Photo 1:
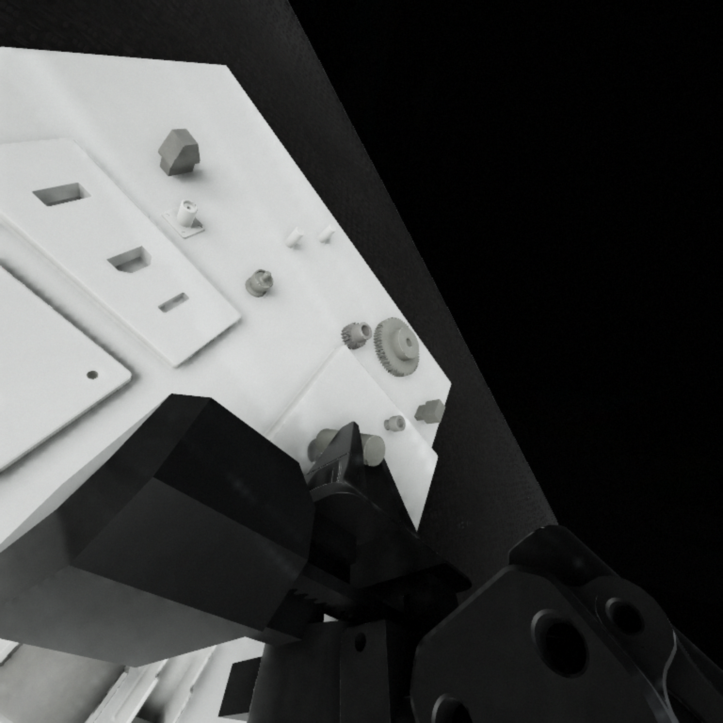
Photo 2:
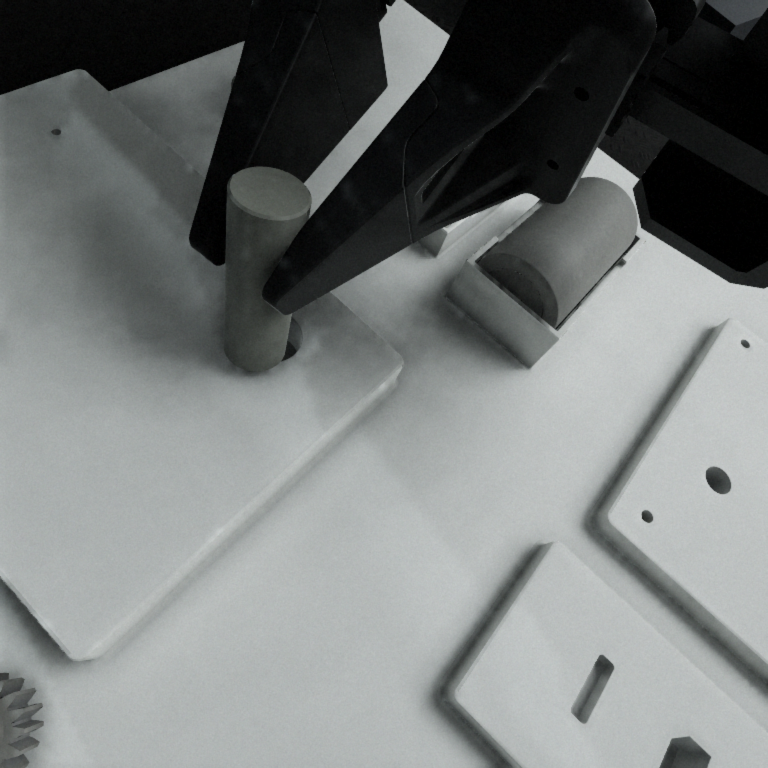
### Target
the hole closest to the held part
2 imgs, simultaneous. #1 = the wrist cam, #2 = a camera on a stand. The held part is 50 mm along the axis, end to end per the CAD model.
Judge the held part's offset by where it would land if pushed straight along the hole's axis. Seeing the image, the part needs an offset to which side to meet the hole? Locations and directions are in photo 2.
The right

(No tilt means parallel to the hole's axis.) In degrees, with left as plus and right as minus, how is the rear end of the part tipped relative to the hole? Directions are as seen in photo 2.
-3°

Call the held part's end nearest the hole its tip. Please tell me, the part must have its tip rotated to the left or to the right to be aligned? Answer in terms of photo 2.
To the right.

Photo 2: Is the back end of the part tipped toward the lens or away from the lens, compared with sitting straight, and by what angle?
Away from the lens, 8°

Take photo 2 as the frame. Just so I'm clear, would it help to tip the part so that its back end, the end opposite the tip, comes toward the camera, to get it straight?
Yes

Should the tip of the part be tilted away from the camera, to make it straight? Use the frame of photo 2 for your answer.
Yes

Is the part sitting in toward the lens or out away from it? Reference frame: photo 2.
in
